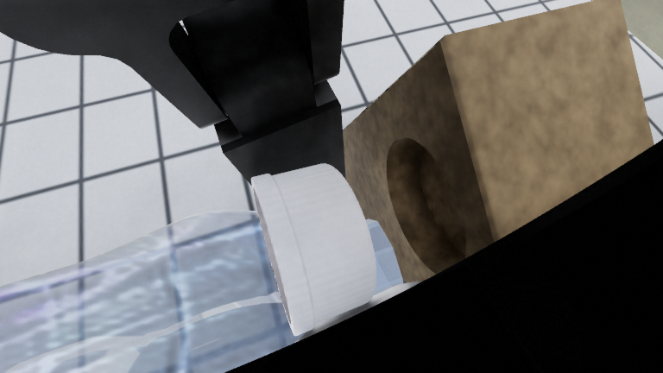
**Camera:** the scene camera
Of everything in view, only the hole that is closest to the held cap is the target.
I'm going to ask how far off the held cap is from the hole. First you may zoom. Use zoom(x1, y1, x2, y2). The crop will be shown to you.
zoom(200, 23, 550, 373)
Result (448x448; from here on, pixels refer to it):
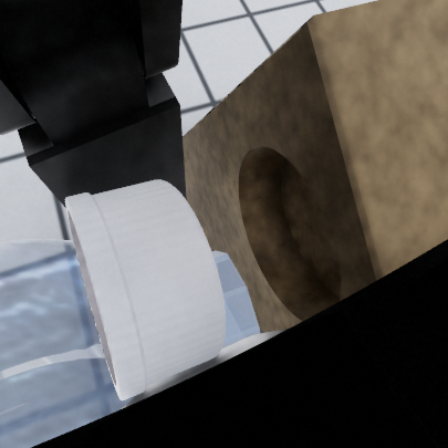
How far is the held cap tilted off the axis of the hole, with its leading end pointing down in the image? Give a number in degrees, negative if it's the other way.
1
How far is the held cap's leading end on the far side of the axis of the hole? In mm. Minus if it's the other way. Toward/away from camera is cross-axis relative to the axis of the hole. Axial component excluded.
2
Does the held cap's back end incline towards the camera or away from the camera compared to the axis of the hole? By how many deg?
Towards, 8°
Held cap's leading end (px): (184, 265)
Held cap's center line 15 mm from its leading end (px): (99, 292)
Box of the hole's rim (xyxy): [238, 146, 340, 325]
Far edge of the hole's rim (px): (250, 245)
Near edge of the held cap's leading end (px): (216, 254)
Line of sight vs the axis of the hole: 66°
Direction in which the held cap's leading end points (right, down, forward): [0.92, -0.25, 0.29]
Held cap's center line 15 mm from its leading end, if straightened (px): (99, 293)
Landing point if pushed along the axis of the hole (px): (274, 235)
